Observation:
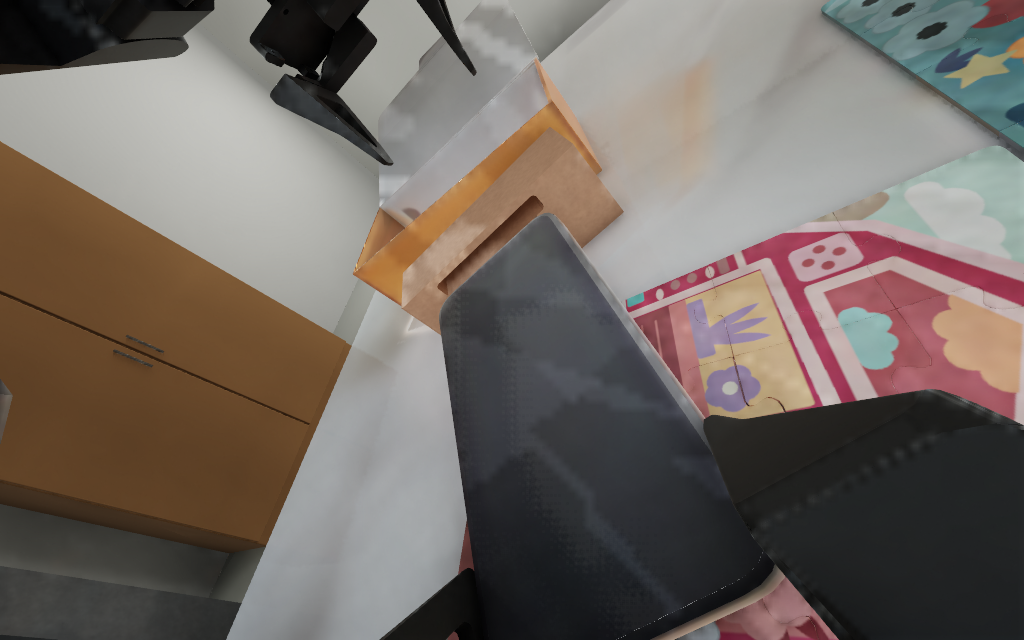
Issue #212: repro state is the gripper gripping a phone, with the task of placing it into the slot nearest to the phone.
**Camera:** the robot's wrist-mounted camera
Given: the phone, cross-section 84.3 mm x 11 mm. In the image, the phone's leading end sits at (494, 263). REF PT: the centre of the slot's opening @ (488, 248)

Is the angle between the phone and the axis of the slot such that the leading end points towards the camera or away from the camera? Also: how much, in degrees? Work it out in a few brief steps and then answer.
If it were straight, the phone would be seen about 29° from end-on
It's seen about 33° from end-on
Its tail end leans 33 - 29 = 4° away from the camera, so its leading end points towards the camera
=> 4° towards
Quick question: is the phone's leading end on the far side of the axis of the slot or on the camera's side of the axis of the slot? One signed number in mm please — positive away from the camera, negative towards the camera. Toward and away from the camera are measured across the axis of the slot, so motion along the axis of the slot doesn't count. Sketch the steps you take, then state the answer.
Leading end at (494, 263), slot at (488, 248)
Gap along the axis ≈ 33.3 mm
Pushed straight in, it lands at (486, 238)
Its miss has a component of 10.1 px towards the camera
Scale that way ≈ 1.48 px/mm
Offset = 10.1 / 1.48 = 6.8 mm
=> -6.8
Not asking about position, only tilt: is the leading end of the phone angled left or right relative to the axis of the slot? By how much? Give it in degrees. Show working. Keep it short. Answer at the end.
Leading end at (494, 263)
50 mm back along its center line: (515, 319)
If it were straight, that would be at (512, 314)
The difference has a component of 1.6 px right
At about 2.2 px/mm, that's 1.6 / 2.2 = 0.7 mm
Its tail end leans asin(0.7 / 50) = 1° that way, so its leading end points left
=> 1° left
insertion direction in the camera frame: [-0.19, -0.57, 0.80]
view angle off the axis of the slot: 27°
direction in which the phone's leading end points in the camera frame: [-0.22, -0.62, 0.76]
